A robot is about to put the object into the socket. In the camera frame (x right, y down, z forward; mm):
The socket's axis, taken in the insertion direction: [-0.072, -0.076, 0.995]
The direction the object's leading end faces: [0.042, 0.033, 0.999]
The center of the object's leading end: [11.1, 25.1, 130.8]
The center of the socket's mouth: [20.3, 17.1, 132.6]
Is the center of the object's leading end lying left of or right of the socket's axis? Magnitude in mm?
9.3 mm left
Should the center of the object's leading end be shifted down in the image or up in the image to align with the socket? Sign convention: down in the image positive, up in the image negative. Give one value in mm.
-7.8
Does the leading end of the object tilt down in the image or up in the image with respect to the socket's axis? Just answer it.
Down
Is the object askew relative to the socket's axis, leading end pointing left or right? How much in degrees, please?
6° right
